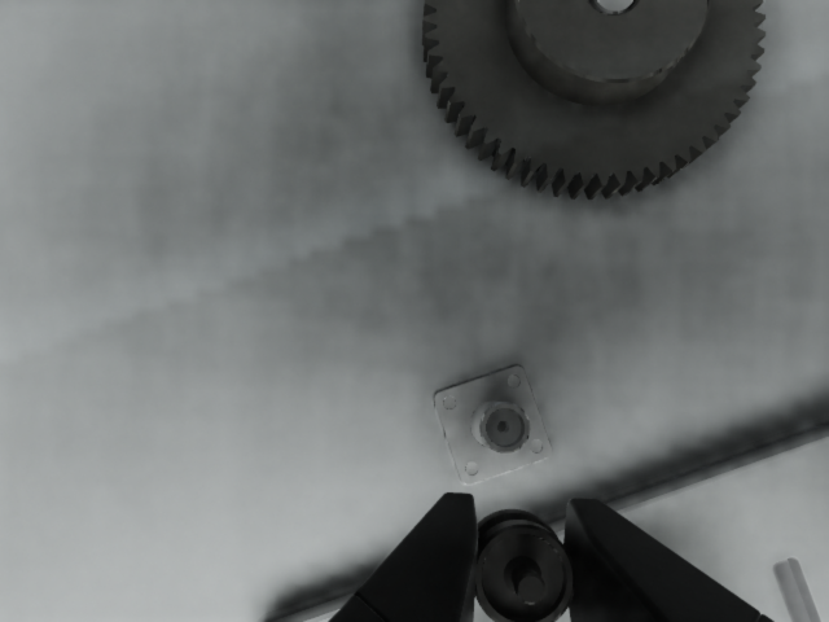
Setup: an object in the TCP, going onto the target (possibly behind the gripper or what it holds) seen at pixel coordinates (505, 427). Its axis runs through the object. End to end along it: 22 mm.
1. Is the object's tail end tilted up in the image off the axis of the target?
Yes

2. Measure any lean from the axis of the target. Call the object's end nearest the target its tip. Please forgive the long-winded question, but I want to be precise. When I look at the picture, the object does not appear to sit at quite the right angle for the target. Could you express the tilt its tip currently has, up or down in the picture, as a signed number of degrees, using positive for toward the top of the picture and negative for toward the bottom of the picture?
-2°

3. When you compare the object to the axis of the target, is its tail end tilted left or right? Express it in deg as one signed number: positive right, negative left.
-3

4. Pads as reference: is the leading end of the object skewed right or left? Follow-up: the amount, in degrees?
0 degrees

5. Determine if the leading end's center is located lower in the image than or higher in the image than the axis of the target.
Lower
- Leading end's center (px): (512, 559)
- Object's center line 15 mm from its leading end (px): (524, 577)
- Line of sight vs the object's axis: 11 degrees
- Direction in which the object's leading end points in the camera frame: [0.03, 0.16, 0.99]

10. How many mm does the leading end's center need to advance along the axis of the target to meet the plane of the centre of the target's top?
Can't tell exactly from nearly end-on: probably 0 to 14 mm. A side view would help.
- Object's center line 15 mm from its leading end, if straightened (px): (530, 583)
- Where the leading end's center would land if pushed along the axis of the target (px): (505, 549)
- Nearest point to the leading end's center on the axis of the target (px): (512, 429)
